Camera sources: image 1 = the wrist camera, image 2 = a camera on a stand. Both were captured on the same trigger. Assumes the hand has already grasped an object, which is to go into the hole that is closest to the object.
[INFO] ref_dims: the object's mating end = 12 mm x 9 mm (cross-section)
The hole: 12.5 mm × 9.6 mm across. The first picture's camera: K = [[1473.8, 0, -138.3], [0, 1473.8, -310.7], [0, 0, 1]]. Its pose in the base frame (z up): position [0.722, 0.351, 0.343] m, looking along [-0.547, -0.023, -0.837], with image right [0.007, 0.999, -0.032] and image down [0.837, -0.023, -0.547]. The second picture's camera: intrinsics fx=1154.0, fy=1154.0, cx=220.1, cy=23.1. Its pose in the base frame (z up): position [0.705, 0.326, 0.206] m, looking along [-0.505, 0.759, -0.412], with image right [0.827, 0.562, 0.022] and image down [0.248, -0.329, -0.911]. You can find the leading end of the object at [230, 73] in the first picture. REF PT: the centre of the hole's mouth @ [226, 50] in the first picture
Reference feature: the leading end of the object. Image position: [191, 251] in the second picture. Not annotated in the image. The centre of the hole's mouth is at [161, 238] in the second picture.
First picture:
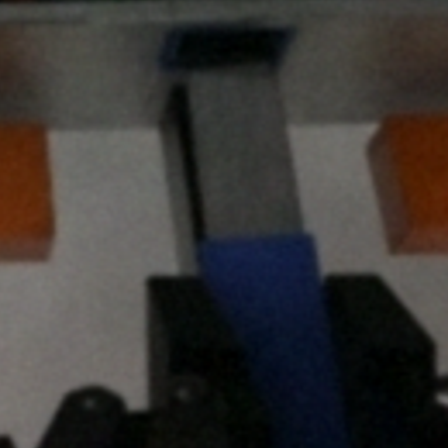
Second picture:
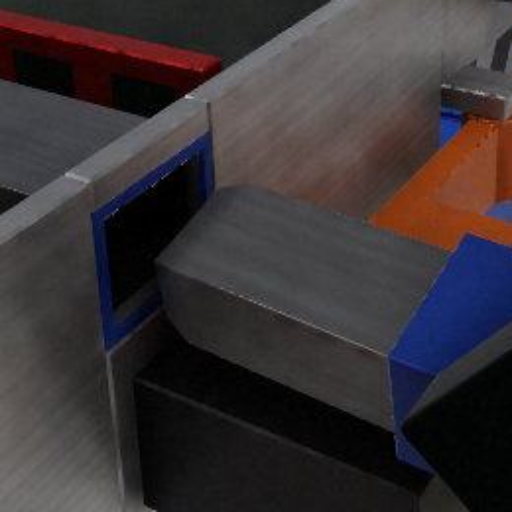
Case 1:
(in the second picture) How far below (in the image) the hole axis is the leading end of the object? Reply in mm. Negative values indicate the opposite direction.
0

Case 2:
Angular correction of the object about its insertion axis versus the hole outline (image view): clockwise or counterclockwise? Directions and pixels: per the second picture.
clockwise

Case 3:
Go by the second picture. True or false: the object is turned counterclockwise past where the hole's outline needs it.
True

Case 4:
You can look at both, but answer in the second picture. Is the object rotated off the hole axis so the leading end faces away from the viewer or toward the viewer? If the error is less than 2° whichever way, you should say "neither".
neither

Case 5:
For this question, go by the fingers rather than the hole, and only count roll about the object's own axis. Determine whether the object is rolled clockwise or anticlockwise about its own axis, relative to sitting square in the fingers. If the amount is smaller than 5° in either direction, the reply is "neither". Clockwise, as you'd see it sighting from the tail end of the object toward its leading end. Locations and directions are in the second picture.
Anticlockwise

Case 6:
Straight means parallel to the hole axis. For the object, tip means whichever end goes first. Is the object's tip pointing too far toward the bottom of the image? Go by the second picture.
No

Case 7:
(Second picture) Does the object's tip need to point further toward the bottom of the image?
Yes

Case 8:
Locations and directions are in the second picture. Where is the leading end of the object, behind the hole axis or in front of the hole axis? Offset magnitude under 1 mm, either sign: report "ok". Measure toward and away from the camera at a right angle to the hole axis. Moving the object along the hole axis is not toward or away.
ok
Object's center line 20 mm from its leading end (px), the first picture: [253, 224]
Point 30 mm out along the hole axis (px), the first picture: [264, 275]
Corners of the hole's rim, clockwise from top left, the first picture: [183, 34], [281, 32], [267, 64], [173, 66]
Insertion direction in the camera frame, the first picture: [0.00, -0.78, 0.62]
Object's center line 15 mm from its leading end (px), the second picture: [340, 308]
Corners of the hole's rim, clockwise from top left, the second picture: [109, 222], [199, 157], [206, 252], [119, 324]
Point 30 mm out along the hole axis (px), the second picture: [476, 343]
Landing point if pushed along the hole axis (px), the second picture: [162, 241]
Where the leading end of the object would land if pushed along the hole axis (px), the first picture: [227, 51]
